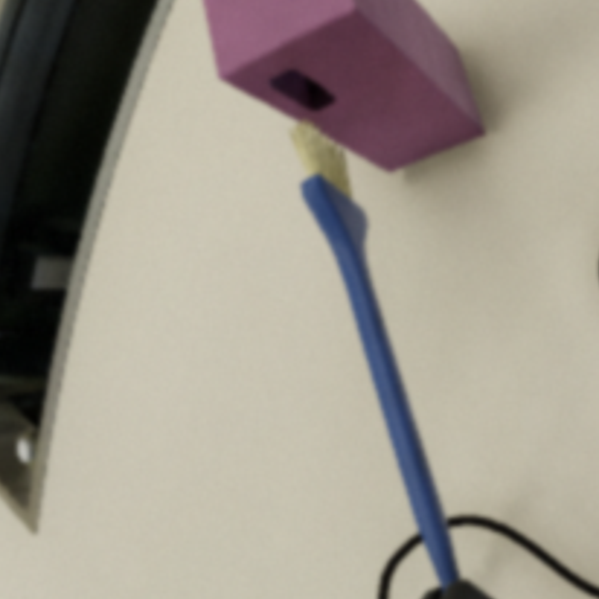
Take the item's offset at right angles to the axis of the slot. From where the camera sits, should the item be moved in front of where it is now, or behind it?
behind
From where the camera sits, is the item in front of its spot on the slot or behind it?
in front
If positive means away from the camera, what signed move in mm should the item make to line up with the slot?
+2.8 mm
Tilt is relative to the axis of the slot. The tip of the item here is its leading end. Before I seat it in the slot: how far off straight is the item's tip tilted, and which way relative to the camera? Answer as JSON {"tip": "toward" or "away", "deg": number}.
{"tip": "away", "deg": 14}
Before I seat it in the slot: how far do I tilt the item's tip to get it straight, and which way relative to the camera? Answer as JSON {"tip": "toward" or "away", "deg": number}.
{"tip": "toward", "deg": 14}
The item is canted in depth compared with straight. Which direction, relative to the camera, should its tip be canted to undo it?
Toward the camera
